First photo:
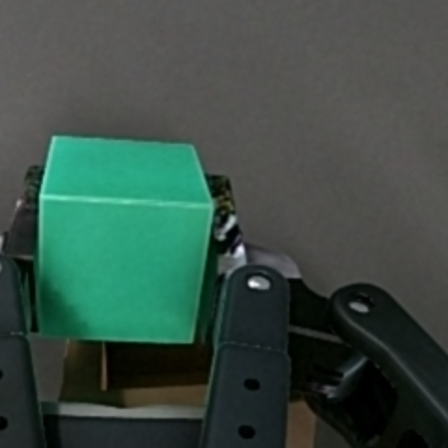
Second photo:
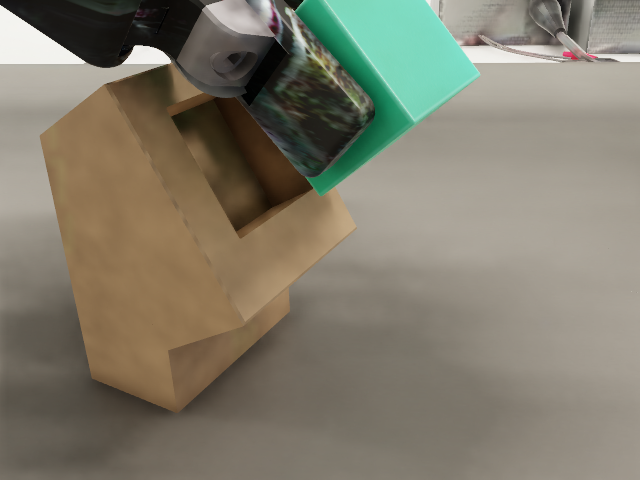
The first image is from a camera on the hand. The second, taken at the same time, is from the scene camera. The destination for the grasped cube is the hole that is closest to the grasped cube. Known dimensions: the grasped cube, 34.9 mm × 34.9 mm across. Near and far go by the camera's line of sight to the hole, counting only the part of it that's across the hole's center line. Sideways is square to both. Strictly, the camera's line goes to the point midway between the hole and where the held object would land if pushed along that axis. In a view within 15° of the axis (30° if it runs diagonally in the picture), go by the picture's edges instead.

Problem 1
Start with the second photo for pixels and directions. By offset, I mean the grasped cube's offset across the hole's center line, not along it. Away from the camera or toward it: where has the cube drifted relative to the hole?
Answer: Away from it

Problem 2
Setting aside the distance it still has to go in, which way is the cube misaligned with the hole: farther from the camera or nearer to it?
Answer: Farther

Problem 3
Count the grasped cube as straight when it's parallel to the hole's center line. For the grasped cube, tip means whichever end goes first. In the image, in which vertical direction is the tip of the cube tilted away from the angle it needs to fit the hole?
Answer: Down

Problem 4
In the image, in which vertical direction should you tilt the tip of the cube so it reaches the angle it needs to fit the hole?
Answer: Up

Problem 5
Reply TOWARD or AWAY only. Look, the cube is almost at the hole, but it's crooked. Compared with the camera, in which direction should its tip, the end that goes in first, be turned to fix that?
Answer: TOWARD

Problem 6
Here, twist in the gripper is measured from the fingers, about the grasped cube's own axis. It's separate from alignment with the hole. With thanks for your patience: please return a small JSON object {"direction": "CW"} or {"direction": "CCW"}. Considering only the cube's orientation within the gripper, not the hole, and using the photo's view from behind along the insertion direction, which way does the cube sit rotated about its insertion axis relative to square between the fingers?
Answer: {"direction": "CCW"}

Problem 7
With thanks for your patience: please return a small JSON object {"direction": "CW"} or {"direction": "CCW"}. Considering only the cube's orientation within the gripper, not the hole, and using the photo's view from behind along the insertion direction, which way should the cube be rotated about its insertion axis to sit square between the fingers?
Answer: {"direction": "CW"}

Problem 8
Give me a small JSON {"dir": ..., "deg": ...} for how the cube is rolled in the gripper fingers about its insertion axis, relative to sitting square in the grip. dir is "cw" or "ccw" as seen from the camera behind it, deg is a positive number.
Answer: {"dir": "ccw", "deg": 2}
